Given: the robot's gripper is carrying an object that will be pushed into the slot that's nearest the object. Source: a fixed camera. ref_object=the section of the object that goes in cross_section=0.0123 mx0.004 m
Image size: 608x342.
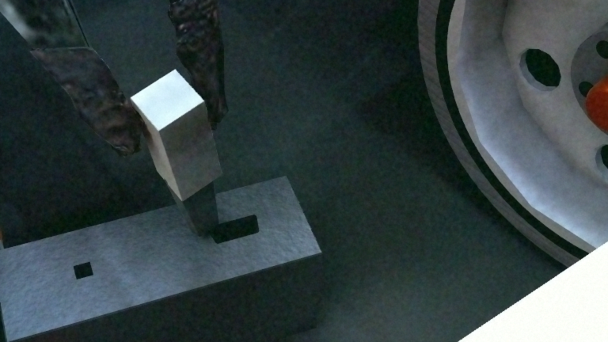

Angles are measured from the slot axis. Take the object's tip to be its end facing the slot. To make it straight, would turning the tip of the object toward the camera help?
Yes
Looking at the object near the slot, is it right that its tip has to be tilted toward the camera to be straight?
Yes
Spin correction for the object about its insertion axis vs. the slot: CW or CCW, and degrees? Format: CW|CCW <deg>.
CW 18.1
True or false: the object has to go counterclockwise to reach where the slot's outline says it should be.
False.
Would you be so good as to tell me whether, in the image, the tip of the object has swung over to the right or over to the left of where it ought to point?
It has swung 5.4° over to the right.
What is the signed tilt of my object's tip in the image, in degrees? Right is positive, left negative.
5.4°
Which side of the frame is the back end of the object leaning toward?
Left
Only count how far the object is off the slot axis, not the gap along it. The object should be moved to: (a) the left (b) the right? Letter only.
b
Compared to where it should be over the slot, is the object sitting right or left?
left
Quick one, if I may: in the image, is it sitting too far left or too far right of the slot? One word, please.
left
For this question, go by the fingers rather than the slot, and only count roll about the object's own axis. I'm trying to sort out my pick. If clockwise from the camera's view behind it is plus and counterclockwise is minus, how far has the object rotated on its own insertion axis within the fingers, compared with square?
-16.4°
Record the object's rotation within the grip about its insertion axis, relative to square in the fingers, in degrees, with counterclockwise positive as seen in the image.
+16.4°
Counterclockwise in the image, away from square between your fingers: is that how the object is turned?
Yes
